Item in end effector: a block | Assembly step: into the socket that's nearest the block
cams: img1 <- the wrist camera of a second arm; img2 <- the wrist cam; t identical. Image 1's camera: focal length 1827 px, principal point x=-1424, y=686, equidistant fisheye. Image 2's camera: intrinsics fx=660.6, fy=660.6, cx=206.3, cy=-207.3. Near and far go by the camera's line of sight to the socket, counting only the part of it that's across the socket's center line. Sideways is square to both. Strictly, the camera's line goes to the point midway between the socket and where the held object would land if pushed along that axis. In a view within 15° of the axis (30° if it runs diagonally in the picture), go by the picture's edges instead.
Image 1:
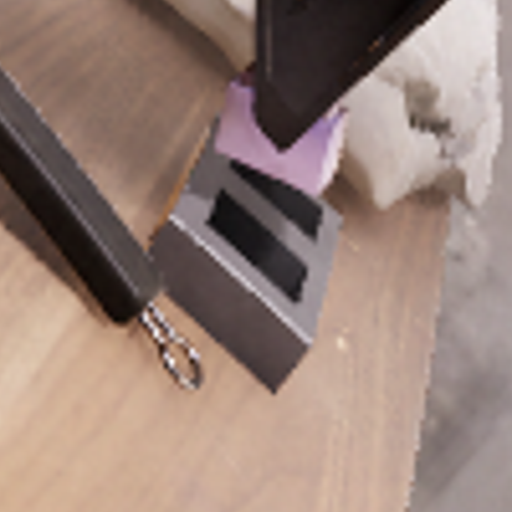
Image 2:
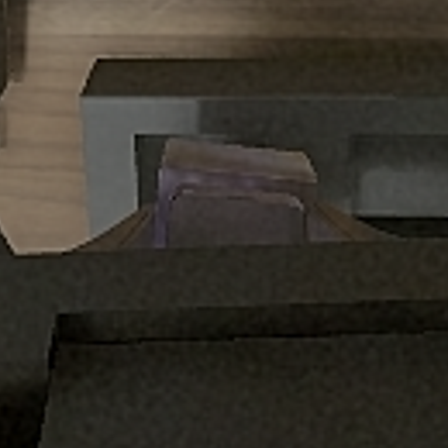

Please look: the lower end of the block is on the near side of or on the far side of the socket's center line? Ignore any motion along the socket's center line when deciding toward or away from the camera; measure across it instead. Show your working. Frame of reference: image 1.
Image 1: leading end at x=275, y=162, socket at x=259, y=245
Image 2: leading end at x=230, y=222, socket at x=202, y=195
Let g be the gap along the axis, d the offset away from image 1's camera, and s the offset downward in image 1
s ≈ -9.4 mm
In image 1 it looks 20.9 mm out along the axis: 0.95 g + 0.32 d = 20.9
In image 2 it looks 6.8 mm across the axis (right is positive): 1.0 d + 0.04 s = 6.8
Solving: g = 19.6 mm, d = 7.2 mm
So: far side
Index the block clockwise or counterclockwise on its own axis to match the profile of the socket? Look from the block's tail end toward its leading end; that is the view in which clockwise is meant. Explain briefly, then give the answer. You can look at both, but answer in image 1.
Across its leading end, its midline runs from x=225, y=139 to x=325, y=185
Matched to the socket, that would run from x=224, y=141 to x=326, y=184
So it's rolled about 7° clockwise
So: counterclockwise
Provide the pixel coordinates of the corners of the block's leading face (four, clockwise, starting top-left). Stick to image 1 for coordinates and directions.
x=213, y=149, x=236, y=130, x=334, y=174, x=316, y=197
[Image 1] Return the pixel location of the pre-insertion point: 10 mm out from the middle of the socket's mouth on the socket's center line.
x=278, y=218
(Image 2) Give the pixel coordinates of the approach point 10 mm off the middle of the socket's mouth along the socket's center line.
x=199, y=225
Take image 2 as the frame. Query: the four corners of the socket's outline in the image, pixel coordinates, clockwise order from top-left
x=133, y=133, x=266, y=133, x=270, y=256, x=140, y=254
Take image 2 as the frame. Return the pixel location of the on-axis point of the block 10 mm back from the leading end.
x=231, y=242
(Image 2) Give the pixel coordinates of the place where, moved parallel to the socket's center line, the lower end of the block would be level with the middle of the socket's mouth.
x=232, y=163
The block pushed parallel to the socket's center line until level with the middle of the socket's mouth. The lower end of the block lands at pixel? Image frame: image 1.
x=238, y=215
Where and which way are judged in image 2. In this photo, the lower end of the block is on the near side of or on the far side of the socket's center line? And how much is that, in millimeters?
9.4 mm to the near side
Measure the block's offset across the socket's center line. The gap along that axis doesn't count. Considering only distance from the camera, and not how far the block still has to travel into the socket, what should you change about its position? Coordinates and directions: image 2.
Move it farther from the camera
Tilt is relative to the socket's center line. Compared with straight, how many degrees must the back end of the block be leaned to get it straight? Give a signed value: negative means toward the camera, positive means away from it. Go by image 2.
+20°
